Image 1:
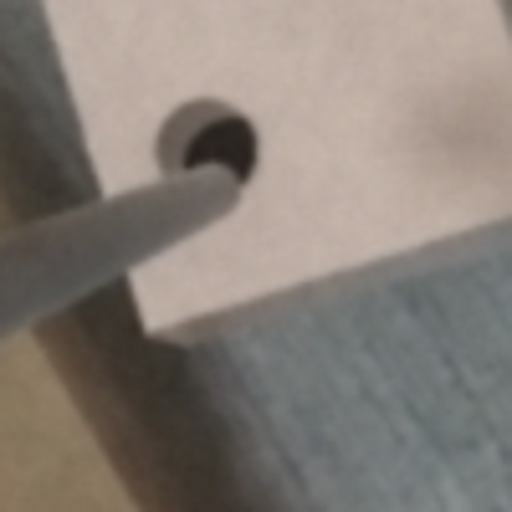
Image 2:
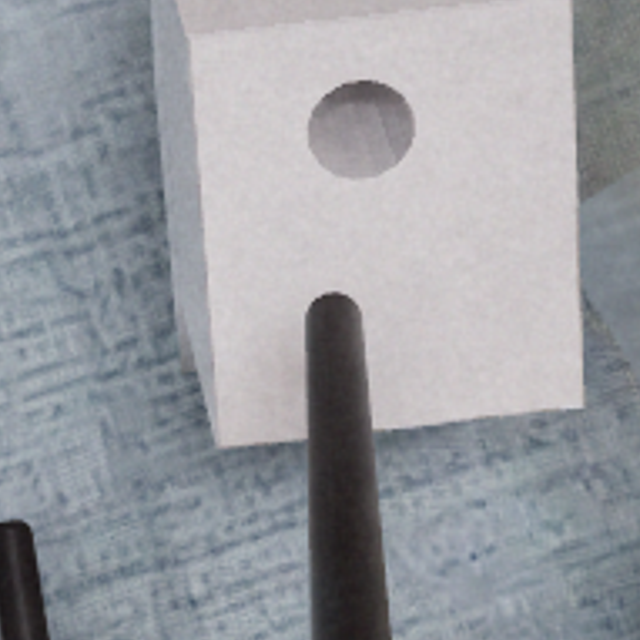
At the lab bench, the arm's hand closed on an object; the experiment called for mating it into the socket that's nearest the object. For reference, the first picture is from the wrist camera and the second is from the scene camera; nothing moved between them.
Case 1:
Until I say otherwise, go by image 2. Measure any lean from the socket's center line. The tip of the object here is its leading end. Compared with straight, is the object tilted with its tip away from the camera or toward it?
It's tilted with its tip away from the camera.
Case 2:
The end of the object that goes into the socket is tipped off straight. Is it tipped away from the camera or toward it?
away
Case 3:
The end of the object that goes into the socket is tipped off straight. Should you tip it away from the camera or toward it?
toward
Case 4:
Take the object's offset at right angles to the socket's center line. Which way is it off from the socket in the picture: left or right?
Left
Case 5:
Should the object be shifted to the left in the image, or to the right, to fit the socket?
It should be shifted to the right.
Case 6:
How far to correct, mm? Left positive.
-6.6 mm
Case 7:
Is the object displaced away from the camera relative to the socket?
Yes
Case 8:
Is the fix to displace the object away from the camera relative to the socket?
No
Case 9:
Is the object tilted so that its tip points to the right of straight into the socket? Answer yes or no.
yes
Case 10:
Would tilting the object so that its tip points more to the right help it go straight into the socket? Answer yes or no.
no
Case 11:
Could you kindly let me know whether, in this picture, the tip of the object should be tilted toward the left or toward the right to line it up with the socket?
The tip should be tilted toward the left.
